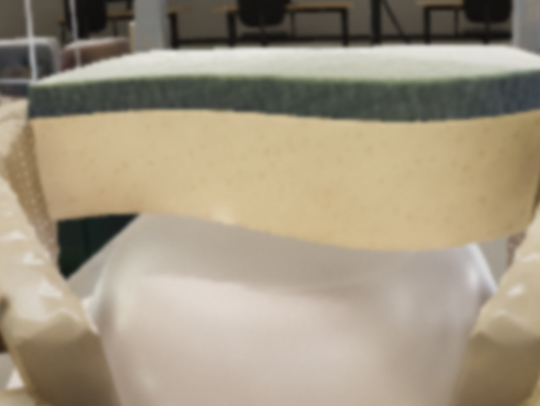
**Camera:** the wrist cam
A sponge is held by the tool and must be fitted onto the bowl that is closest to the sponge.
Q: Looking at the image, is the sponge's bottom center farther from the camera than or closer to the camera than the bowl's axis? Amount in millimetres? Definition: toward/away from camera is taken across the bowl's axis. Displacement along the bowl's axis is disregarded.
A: 8.6 mm farther
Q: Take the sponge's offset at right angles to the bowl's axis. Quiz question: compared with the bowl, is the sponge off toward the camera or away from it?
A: Away from it
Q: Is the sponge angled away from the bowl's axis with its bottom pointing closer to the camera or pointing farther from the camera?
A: Closer
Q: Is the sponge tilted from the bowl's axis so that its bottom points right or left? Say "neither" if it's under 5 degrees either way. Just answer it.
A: neither
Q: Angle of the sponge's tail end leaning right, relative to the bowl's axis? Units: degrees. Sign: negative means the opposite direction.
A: -0.4
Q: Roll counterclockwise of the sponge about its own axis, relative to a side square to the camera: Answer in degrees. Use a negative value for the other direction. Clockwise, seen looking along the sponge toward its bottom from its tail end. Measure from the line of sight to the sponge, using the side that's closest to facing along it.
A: -14.9
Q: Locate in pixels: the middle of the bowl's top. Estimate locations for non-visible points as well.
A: (293, 221)
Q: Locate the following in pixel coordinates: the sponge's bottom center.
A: (290, 185)
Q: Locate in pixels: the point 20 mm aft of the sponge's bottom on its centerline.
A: (287, 103)
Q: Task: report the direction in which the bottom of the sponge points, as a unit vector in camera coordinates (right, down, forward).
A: [0.06, 0.99, 0.12]
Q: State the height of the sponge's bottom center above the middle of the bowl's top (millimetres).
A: 5.7
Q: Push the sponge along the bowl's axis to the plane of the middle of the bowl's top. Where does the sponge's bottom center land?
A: (290, 207)
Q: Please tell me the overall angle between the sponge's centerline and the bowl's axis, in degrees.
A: 2.6
